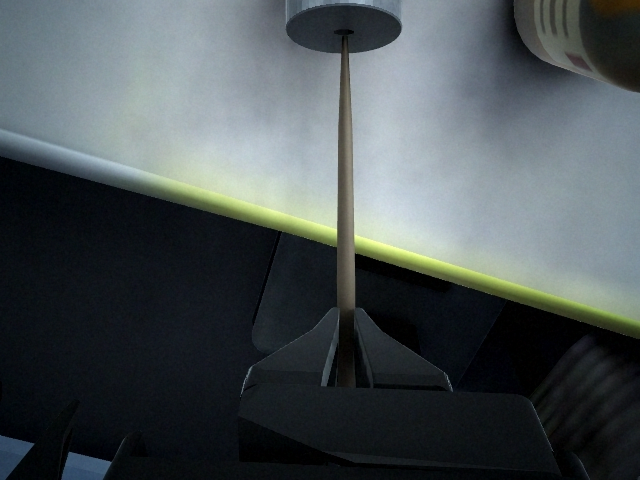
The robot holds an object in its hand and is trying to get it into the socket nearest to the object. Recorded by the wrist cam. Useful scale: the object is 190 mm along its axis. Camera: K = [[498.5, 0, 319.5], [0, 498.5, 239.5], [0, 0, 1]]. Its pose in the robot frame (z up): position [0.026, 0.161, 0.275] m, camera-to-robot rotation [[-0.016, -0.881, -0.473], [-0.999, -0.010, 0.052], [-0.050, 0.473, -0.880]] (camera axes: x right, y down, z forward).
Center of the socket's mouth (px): (343, 32)
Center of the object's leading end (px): (344, 36)
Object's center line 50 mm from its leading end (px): (345, 167)
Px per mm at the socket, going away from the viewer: 1.1
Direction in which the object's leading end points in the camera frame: [-0.01, -1.00, -0.09]
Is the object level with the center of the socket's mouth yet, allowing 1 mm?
Yes
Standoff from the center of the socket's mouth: 0.6 mm
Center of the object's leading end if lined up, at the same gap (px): (343, 33)
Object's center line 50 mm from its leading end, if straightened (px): (343, 165)
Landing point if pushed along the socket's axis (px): (344, 35)
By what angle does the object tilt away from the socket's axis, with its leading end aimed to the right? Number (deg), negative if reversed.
-1
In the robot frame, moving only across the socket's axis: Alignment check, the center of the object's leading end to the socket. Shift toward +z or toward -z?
+z
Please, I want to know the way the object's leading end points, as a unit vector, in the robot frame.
[0.92, 0.02, -0.39]
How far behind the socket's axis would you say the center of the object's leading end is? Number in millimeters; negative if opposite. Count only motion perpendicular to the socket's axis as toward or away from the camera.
2.9
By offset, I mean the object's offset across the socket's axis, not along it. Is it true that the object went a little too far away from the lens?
Yes
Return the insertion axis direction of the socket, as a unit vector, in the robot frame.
[0.88, 0.00, -0.47]
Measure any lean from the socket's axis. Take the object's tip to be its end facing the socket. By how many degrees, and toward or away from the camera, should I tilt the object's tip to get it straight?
5 degrees, away from the camera.
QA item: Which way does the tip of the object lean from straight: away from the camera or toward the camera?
The tip leans 5° toward the camera.
